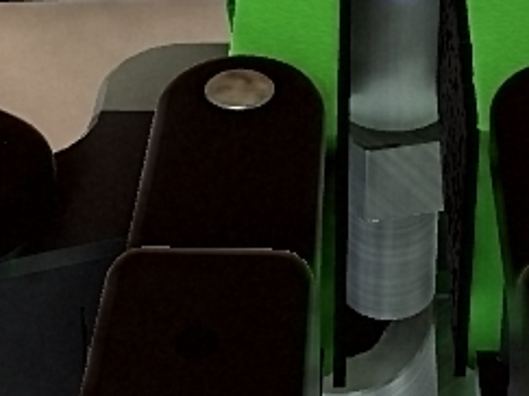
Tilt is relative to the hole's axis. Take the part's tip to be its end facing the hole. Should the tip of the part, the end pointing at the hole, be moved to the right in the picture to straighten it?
Yes
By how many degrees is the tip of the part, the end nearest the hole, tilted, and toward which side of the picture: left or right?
5° to the left
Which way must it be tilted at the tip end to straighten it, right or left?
right
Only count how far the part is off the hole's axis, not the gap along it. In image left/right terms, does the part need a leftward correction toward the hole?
Yes
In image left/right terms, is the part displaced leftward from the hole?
No
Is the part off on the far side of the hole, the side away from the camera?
No
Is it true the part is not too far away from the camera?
Yes
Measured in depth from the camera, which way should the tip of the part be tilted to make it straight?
Away from the camera
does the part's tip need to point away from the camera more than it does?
yes
